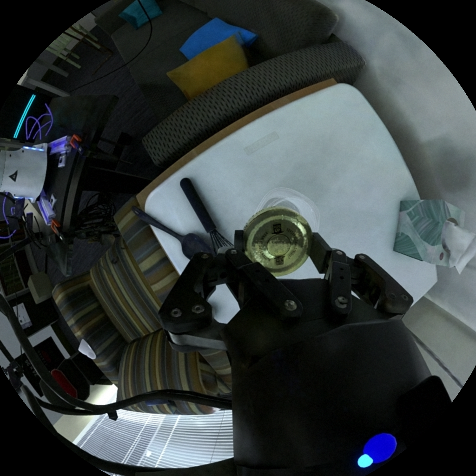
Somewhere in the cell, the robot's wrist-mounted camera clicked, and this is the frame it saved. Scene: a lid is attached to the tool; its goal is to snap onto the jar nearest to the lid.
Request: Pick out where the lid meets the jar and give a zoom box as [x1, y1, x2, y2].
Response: [200, 140, 380, 320]
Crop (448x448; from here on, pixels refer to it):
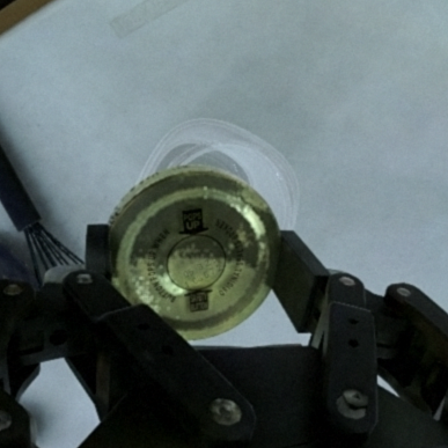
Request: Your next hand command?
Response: Swing the lid's back end 8° left and 13° toward the top of the picture, pivoting on its leading end. Shift the lid 17.0 mm right and 12.9 mm toward the top of the picture. Then guide it straight on.
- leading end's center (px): [189, 251]
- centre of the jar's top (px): [228, 213]
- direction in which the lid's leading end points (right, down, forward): [-0.01, -0.37, 0.93]
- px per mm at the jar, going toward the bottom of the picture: 2.4
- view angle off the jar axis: 10°
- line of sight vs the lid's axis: 26°
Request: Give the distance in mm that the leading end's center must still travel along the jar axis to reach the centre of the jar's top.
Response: Hard to tell when looking along the axis: about 14 to 34 mm. A look from the side would help.
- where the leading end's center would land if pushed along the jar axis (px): [186, 244]
